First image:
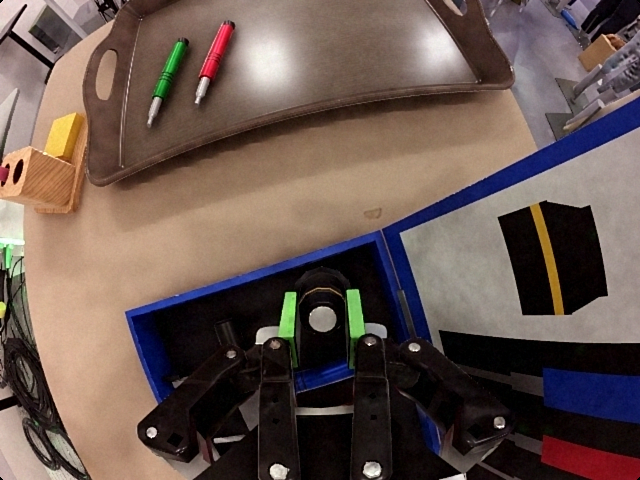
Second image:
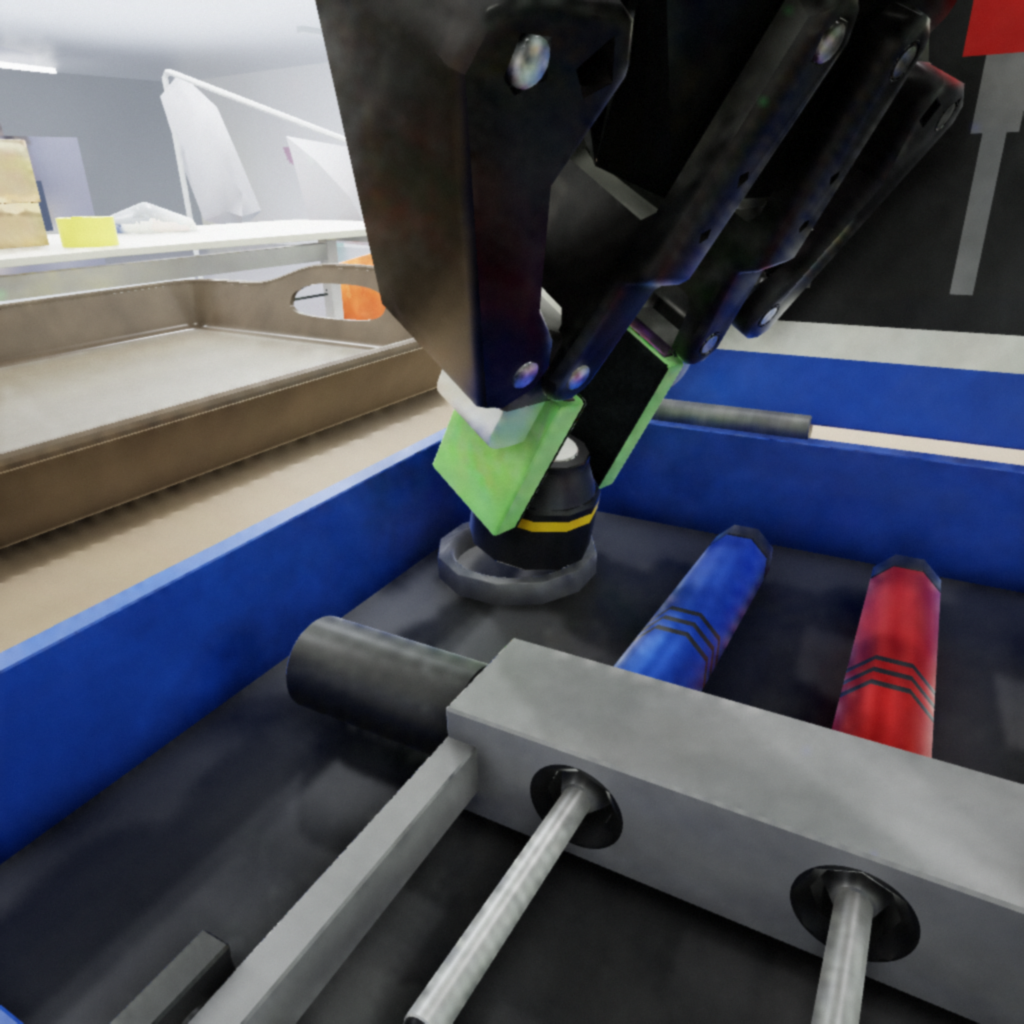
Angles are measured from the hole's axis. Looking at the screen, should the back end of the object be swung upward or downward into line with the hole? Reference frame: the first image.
upward
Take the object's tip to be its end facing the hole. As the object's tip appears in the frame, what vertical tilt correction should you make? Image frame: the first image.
Tip tilted down
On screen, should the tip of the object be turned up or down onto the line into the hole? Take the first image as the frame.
down
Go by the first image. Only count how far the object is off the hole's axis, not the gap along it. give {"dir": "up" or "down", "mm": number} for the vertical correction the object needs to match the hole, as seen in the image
{"dir": "up", "mm": 4.3}
